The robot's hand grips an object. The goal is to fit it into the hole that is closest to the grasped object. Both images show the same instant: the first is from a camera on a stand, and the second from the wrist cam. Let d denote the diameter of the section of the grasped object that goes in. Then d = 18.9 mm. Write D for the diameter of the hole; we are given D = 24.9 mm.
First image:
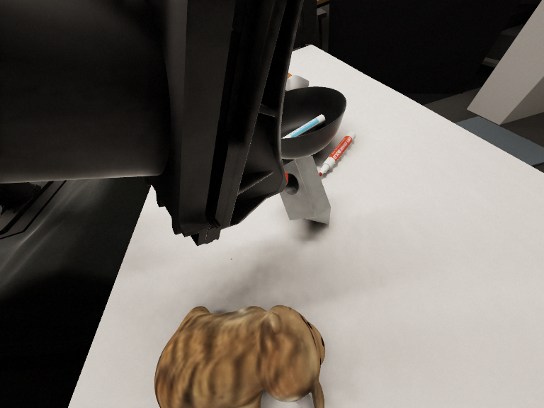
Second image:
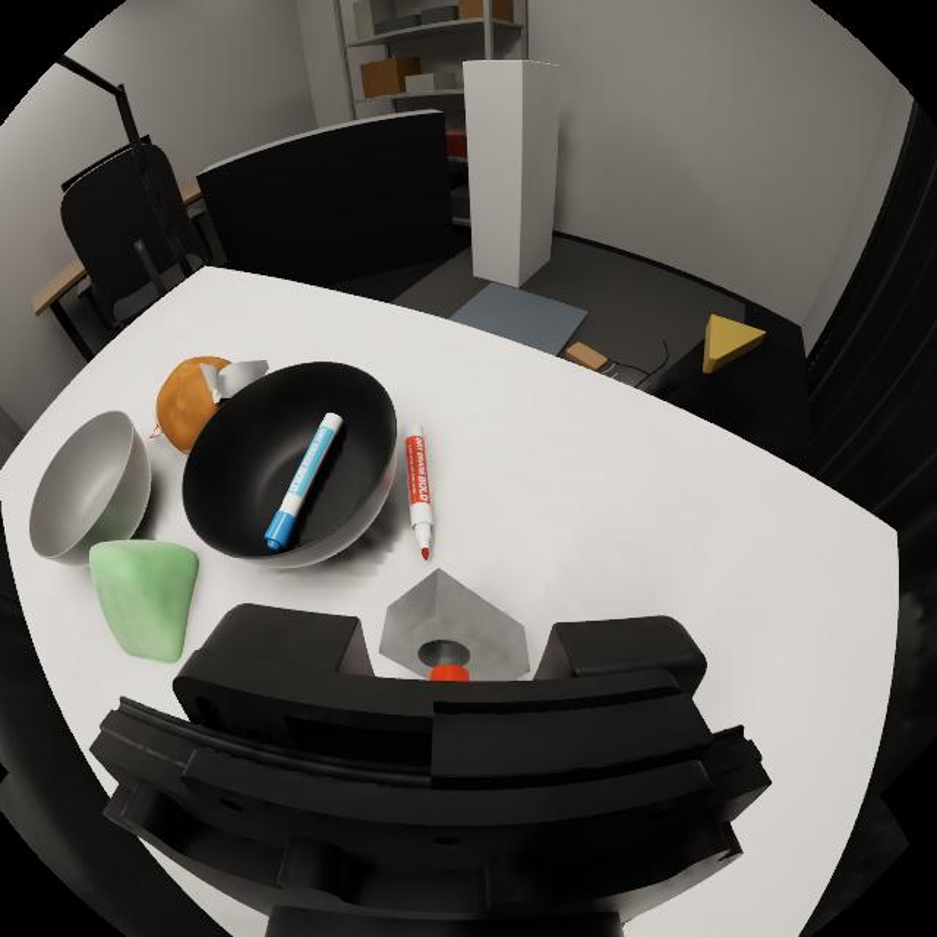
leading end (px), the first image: (282, 177)
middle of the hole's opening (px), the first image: (290, 184)
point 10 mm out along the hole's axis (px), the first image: (284, 186)
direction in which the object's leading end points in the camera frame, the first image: [0.73, -0.31, 0.61]
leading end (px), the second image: (450, 675)
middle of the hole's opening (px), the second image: (443, 655)
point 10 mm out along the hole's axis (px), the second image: (443, 672)
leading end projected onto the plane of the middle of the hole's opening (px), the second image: (451, 635)
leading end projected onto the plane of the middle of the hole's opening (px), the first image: (296, 173)

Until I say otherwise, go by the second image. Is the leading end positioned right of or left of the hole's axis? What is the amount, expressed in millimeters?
right, 3.0 mm

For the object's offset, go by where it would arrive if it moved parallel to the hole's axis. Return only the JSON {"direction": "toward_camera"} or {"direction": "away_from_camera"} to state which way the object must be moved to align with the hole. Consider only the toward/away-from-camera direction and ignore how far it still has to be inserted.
{"direction": "away_from_camera"}

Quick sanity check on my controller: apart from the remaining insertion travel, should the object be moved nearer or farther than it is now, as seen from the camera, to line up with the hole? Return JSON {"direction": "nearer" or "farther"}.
{"direction": "farther"}

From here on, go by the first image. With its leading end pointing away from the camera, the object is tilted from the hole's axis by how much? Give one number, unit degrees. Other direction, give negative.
0

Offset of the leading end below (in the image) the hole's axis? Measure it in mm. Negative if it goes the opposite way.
-9.4

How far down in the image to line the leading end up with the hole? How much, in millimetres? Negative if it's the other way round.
+9.4
